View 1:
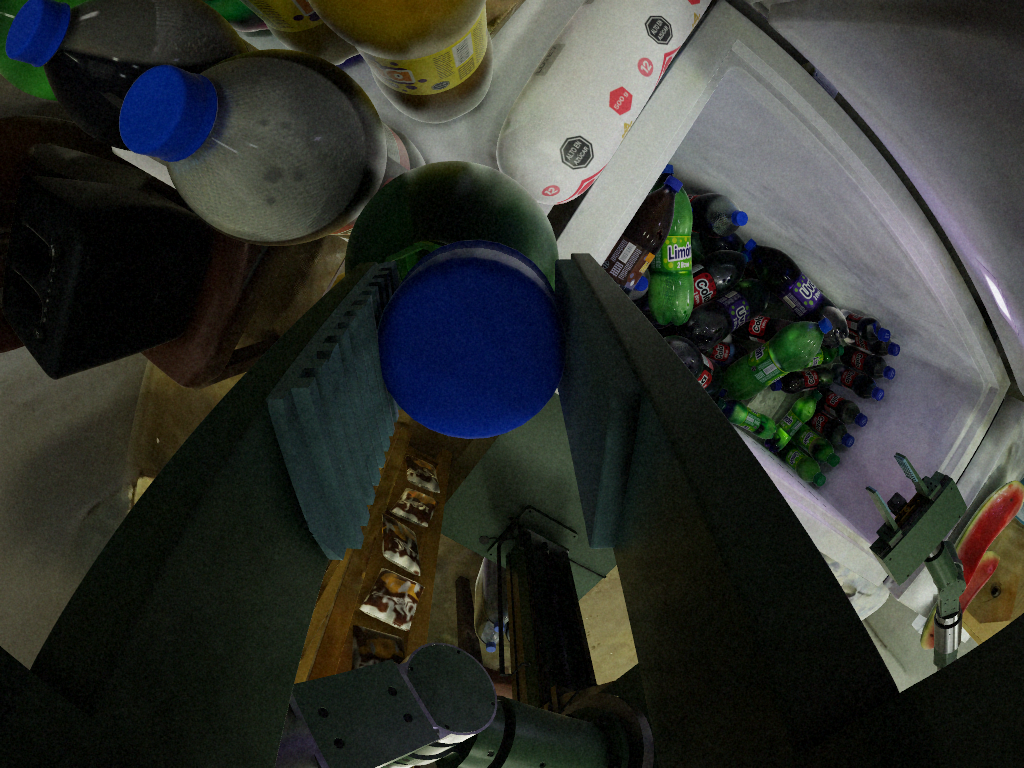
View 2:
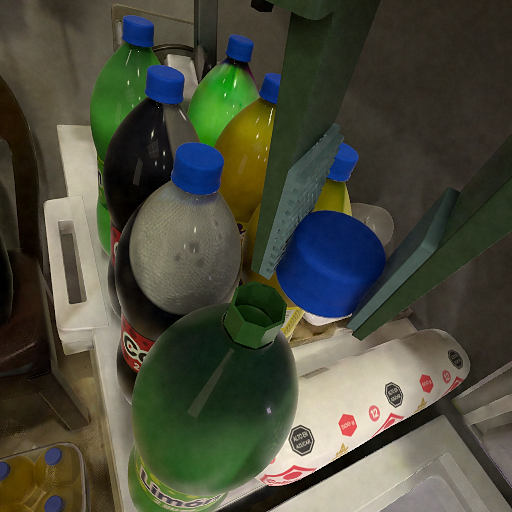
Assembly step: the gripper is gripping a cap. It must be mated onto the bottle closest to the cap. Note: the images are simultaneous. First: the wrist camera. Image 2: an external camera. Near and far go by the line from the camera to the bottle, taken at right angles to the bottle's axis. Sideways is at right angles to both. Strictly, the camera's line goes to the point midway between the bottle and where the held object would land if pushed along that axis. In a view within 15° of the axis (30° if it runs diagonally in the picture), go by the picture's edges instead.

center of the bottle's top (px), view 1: (421, 291)
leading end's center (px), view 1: (475, 324)
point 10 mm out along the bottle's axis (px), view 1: (415, 295)
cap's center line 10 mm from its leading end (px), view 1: (472, 340)
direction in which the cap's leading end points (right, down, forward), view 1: [-0.03, -0.39, 0.92]
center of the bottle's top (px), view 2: (259, 304)
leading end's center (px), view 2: (320, 277)
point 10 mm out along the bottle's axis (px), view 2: (266, 290)
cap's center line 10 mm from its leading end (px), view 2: (331, 259)
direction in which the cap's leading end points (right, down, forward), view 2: [-0.22, 0.63, 0.74]
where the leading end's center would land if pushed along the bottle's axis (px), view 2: (286, 330)
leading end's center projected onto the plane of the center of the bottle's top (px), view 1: (480, 299)

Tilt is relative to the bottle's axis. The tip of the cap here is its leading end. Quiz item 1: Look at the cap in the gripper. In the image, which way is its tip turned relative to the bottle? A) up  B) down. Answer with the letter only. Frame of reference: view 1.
A

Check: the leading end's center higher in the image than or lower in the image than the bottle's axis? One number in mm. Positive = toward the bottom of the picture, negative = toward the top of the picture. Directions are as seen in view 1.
3

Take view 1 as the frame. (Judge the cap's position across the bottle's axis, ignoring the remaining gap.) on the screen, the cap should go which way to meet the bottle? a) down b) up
b

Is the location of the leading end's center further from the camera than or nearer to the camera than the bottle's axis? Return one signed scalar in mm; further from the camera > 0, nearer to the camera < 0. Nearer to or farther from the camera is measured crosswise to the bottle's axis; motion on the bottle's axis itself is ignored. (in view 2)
-4

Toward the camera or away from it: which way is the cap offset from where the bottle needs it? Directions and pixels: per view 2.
Toward

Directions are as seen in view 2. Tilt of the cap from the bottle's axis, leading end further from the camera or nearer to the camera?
further
